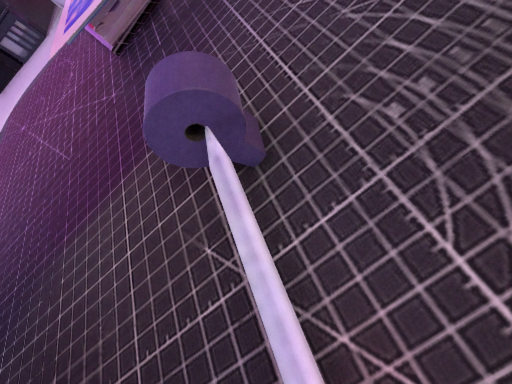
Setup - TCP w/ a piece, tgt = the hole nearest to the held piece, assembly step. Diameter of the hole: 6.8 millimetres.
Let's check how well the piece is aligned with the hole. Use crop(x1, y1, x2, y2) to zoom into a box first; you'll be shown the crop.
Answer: crop(150, 90, 260, 200)
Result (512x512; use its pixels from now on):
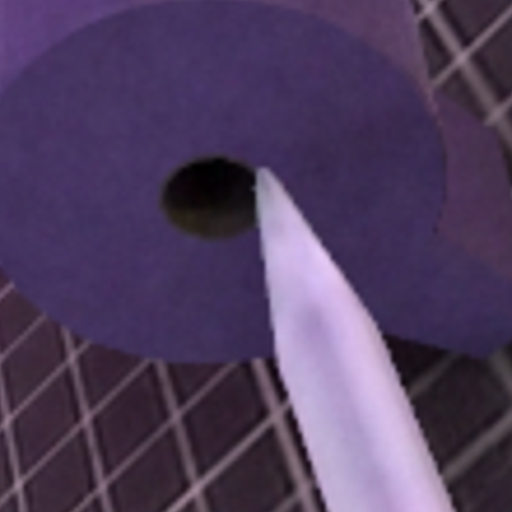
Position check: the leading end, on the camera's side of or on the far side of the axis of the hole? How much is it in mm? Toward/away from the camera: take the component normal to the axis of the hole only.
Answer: Camera's side, 3 mm
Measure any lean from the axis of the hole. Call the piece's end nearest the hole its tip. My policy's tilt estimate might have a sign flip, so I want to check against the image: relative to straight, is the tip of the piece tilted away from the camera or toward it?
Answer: The tip is tilted away from the camera.
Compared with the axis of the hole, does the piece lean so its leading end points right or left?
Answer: Left
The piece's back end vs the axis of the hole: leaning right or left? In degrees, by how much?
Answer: Right, 8°
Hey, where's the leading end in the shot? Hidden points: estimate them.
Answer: [262, 172]
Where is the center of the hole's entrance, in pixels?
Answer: [214, 198]
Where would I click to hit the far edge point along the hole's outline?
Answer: [219, 237]
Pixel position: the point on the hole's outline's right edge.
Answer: [265, 194]
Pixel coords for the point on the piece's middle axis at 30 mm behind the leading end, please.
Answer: [381, 482]
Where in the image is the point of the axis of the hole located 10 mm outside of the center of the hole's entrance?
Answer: [224, 300]
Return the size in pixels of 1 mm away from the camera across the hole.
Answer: 11.7
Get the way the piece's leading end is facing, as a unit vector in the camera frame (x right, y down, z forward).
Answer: [-0.31, -0.68, 0.67]
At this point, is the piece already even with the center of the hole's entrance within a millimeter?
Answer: Yes
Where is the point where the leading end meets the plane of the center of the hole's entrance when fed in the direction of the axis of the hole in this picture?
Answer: [261, 165]
